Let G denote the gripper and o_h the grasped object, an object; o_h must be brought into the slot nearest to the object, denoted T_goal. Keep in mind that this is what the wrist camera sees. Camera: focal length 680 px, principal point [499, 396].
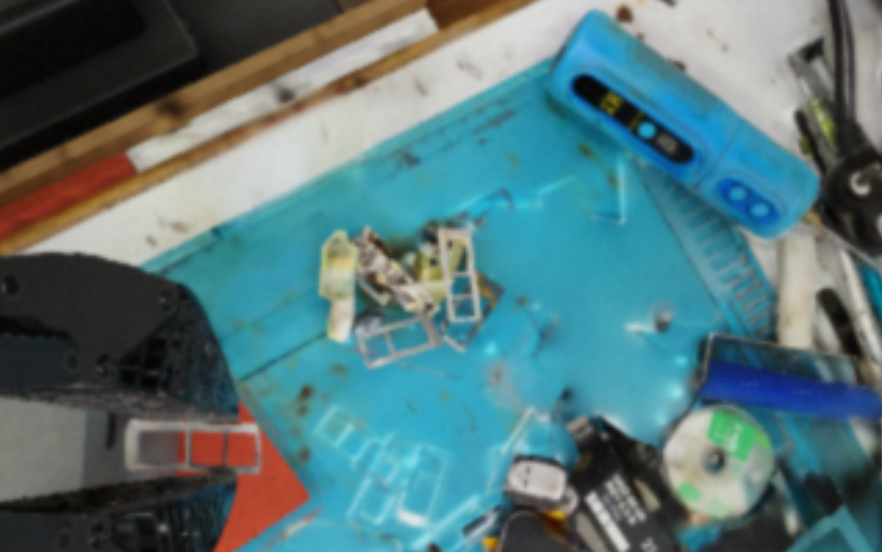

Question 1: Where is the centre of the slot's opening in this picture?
[112, 417]

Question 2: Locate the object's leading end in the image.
[126, 444]

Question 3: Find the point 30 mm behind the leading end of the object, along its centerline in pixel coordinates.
[236, 448]

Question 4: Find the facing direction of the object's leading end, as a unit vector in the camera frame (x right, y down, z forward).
[-1.00, -0.04, -0.07]

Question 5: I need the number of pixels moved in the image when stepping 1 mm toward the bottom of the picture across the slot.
3.4

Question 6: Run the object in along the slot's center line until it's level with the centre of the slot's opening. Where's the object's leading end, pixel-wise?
[97, 443]

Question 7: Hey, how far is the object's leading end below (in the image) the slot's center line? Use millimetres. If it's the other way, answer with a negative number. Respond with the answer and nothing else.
+8

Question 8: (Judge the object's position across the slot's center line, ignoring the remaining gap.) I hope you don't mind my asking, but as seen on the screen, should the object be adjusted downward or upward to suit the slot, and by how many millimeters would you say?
Upward, 8 mm

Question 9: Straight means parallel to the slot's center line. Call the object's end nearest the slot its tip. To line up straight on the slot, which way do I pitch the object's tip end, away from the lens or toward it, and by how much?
Toward the lens, 5°

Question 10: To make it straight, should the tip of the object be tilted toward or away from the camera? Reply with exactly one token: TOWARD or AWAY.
TOWARD

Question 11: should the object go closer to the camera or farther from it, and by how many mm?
farther from the camera, 9 mm

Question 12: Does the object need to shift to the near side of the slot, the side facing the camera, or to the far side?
far

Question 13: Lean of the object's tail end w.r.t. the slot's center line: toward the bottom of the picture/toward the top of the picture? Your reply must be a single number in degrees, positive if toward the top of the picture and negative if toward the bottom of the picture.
0
